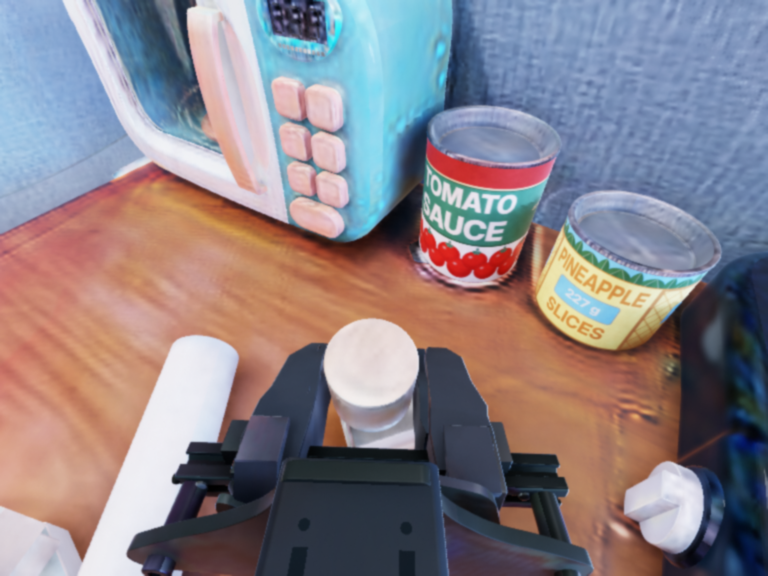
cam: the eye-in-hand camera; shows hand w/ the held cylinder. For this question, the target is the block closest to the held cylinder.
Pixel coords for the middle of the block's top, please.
(383, 399)

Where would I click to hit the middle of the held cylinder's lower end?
(371, 391)

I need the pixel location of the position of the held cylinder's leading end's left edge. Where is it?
(332, 390)

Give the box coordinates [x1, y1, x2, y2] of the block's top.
[335, 358, 435, 448]

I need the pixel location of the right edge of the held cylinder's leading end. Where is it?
(411, 392)

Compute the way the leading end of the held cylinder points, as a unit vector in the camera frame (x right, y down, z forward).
[-0.02, 0.56, 0.83]

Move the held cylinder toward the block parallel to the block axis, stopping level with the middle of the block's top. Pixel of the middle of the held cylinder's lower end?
(372, 400)

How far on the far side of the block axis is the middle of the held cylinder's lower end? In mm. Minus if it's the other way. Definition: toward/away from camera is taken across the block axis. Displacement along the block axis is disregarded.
-1

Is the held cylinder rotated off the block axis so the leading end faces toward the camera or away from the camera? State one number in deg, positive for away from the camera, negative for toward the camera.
+9

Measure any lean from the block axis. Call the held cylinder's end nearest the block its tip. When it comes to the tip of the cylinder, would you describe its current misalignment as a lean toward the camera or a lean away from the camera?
Away

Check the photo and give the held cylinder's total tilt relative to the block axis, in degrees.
9
